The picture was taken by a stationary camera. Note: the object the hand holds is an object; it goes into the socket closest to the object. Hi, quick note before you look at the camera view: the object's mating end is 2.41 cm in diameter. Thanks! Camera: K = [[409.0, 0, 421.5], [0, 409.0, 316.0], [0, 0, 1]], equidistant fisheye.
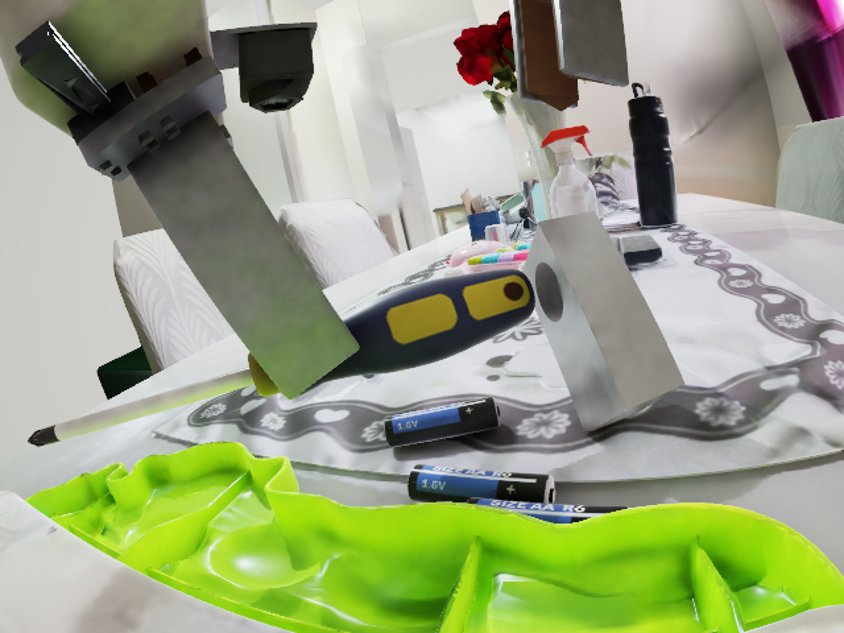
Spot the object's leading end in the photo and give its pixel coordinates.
(523, 292)
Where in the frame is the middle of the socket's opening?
(548, 292)
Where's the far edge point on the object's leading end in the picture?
(510, 296)
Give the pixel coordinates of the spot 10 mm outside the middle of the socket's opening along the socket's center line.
(526, 298)
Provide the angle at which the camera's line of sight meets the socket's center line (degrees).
67 degrees
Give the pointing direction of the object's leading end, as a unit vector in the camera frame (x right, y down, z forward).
[0.91, -0.27, 0.32]
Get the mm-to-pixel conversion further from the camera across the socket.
1.0
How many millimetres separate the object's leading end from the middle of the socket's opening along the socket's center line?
9.0 mm
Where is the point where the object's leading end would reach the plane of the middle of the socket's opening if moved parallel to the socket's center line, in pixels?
(542, 287)
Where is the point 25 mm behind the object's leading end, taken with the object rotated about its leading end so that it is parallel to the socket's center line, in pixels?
(465, 307)
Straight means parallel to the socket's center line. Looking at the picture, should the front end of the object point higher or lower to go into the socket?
lower
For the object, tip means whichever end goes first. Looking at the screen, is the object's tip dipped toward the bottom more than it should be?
No
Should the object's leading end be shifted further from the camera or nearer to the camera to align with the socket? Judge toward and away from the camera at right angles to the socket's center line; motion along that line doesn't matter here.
nearer
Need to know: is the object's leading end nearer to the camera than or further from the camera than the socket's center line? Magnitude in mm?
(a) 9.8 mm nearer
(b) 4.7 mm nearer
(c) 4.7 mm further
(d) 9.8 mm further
c
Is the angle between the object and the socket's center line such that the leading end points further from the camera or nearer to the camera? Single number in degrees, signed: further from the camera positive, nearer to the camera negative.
13
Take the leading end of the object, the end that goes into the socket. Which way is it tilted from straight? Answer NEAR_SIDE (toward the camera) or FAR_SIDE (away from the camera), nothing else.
FAR_SIDE
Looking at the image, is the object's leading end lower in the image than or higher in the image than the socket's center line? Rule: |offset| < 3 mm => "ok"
ok
